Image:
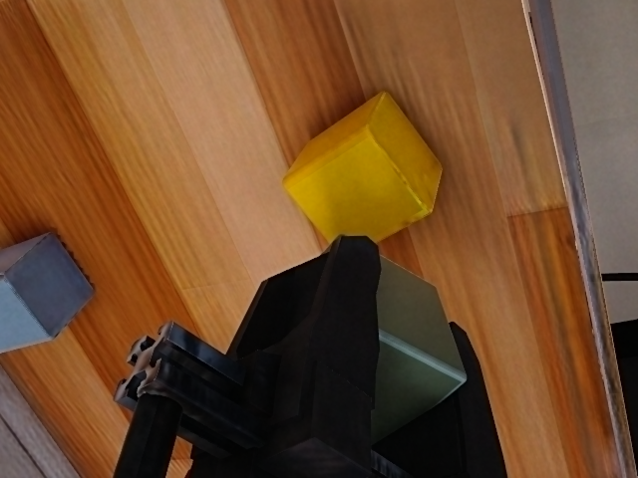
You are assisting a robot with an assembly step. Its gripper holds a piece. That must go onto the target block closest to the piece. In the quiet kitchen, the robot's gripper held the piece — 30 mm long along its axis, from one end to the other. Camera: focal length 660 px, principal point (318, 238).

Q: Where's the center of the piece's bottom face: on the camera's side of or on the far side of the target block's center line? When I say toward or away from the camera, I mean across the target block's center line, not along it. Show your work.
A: Leading end at (351, 299), target block at (354, 199)
Gap along the axis ≈ 24.8 mm
Pushed straight on, it lands at (371, 244)
Its miss has a component of 35.4 px away from the camera
Scale that way ≈ 3.2 px/mm
Offset = 35.4 / 3.2 = 11.1 mm
Answer: far side
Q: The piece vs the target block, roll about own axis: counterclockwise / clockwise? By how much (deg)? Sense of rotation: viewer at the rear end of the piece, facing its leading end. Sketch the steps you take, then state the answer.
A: Across its leading end, its midline runs from (315, 337) to (390, 257)
Matched to the target block, that would run from (304, 330) to (401, 265)
So it's rolled about 14° counterclockwise
Answer: counterclockwise, 14 degrees
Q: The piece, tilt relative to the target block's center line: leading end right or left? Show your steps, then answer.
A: Leading end at (351, 299)
10 mm back along its center line: (356, 327)
If it were straight, that would be at (341, 325)
The difference has a component of 14.3 px right
At about 4.44 px/mm, that's 14.3 / 4.44 = 3.2 mm
Its rear end leans asin(3.2 / 10) = 19° that way, so its leading end points left
Answer: left
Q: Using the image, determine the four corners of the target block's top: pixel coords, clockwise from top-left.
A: (279, 185), (366, 127), (432, 214), (343, 262)
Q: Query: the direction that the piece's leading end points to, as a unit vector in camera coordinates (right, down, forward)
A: [-0.07, -0.57, 0.82]
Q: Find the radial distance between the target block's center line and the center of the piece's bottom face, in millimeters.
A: 14.1 mm
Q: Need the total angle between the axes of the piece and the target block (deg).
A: 19 degrees
